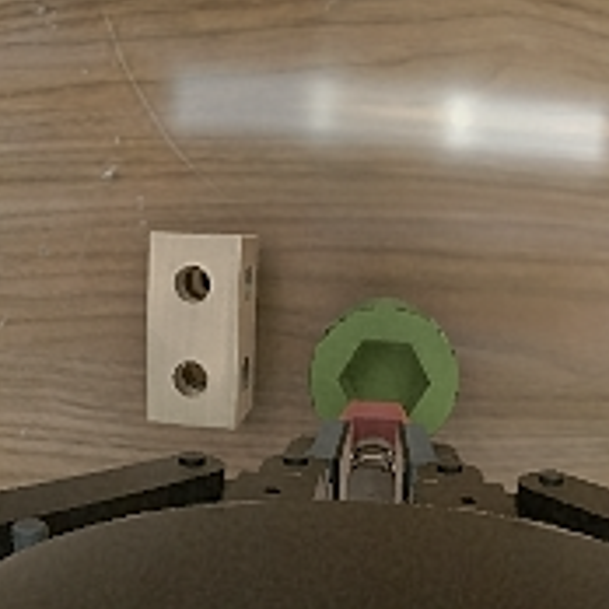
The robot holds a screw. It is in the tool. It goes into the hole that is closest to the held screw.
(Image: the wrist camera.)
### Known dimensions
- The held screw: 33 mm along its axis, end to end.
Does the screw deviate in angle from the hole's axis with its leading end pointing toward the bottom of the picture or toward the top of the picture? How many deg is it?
Up, 5 degrees
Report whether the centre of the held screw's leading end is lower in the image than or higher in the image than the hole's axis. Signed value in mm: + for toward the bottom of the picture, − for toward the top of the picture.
+11.3
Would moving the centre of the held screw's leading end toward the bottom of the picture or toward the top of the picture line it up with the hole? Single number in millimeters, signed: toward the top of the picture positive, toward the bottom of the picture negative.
+11.3
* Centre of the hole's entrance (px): (384, 381)
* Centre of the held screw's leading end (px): (373, 439)
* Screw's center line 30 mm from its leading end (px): (370, 488)
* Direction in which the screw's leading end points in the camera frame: [0.04, -0.13, 0.99]
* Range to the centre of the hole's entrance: 20.7 cm
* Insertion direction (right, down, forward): [0.03, -0.04, 1.00]
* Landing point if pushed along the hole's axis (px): (374, 417)
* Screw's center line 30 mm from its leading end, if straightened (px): (372, 477)
